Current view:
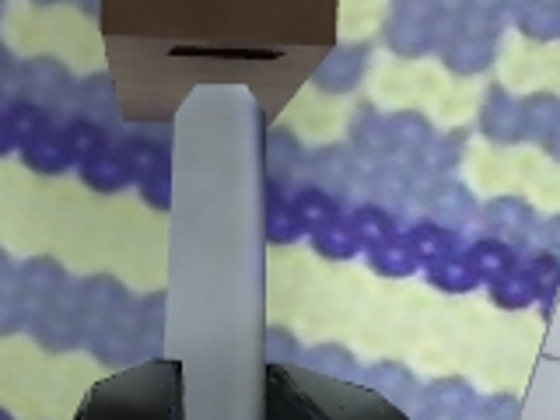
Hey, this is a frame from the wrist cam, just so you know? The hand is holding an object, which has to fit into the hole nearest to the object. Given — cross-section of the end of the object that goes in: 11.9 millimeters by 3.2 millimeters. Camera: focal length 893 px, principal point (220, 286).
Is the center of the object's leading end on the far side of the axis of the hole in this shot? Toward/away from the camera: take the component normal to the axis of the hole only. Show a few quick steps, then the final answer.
Leading end at (221, 87), hole at (225, 53)
Gap along the axis ≈ 3.1 mm
Pushed straight in, it lands at (222, 60)
Its miss has a component of 6.9 px to the far side
Scale that way ≈ 2.04 px/mm
Offset = 6.9 / 2.04 = 3.4 mm
=> yes

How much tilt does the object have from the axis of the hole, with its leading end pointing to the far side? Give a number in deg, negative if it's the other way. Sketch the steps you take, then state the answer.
If it were straight, the object would be seen about 79° from end-on
It's seen about 72° from end-on
Its tail end leans 79 - 72 = 7° to the near side, so its leading end points to the far side
=> 7

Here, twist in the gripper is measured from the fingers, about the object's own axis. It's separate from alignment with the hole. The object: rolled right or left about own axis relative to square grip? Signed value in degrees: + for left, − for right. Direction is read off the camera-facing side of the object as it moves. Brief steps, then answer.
Across its leading end, its midline runs from (188, 87) to (254, 86)
Square in the fingers, that would run from (187, 85) to (254, 88)
So it's rolled about 11° left
=> 11

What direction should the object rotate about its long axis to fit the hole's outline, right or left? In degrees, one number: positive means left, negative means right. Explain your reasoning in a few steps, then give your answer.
Across its leading end, its midline runs from (188, 87) to (254, 86)
Matched to the hole, that would run from (187, 85) to (254, 88)
So it's rolled about 11° left
=> -11

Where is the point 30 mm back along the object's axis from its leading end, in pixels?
(214, 343)

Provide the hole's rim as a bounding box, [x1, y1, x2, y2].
[166, 46, 287, 60]

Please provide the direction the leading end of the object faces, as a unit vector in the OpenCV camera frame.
[0.03, -1.00, 0.09]

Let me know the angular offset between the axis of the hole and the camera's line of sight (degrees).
77°

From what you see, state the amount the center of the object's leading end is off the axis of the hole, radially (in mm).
3.4 mm
